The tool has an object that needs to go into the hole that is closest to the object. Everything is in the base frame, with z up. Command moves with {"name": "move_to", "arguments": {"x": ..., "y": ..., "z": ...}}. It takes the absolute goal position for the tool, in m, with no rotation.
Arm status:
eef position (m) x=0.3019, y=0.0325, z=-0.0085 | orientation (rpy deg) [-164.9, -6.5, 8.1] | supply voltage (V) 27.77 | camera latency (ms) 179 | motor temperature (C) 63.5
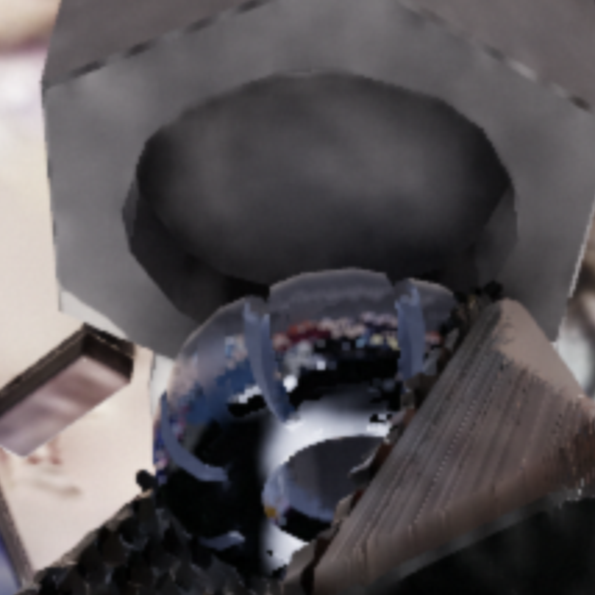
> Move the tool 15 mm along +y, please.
{"name": "move_to", "arguments": {"x": 0.3019, "y": 0.0475, "z": -0.0085}}
